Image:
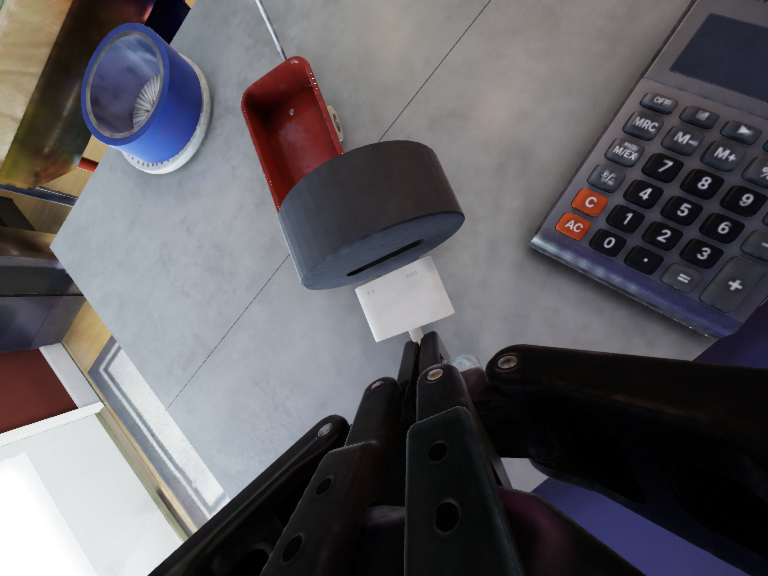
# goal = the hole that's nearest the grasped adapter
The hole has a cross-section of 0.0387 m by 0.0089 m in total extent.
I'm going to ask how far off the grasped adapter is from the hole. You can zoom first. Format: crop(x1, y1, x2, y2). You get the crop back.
crop(330, 230, 480, 380)
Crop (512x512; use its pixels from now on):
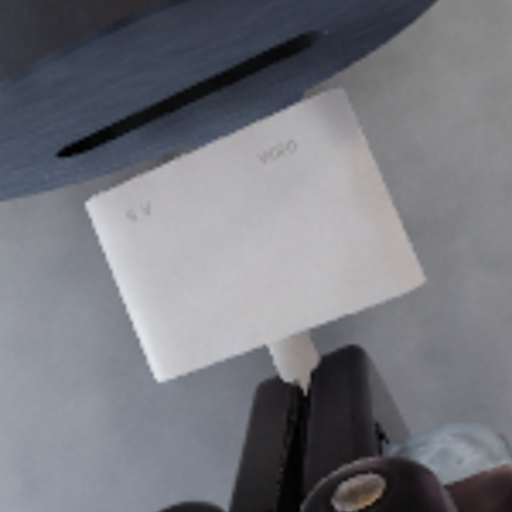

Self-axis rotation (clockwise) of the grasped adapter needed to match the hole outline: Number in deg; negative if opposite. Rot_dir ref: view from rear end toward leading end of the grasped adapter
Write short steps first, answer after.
Across its leading end, its midline runs from (89, 202) to (340, 87)
Matched to the hole, that would run from (86, 202) to (341, 88)
So it's rolled about 4° counterclockwise
So: 4

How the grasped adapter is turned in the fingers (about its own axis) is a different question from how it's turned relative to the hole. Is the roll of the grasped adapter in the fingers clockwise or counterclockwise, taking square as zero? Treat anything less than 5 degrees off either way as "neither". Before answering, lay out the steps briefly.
Across its leading end, its midline runs from (89, 202) to (340, 87)
Square in the fingers, that would run from (86, 202) to (341, 88)
So it's rolled about 3° counterclockwise
So: neither

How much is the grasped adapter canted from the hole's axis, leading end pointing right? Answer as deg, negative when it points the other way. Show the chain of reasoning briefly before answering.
Leading end at (208, 148)
20 mm back along its center line: (267, 290)
If it were straight, that would be at (267, 290)
The difference has a component of 0.0 px left
At about 7.76 px/mm, that's 0.0 / 7.76 = 0.0 mm
Its rear end leans asin(0.0 / 20) = 0° that way
So: 0

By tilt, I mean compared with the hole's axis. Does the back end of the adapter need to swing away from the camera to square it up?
No
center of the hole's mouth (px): (187, 97)
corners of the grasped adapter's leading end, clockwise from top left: (77, 204), (335, 85), (345, 90), (101, 200)
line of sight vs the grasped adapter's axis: 83 degrees
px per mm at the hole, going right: 7.7
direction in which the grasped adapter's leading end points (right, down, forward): [-0.38, -0.92, 0.08]
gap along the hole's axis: 6.9 mm
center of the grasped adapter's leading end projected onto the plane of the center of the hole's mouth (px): (188, 100)
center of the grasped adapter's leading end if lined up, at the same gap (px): (207, 145)
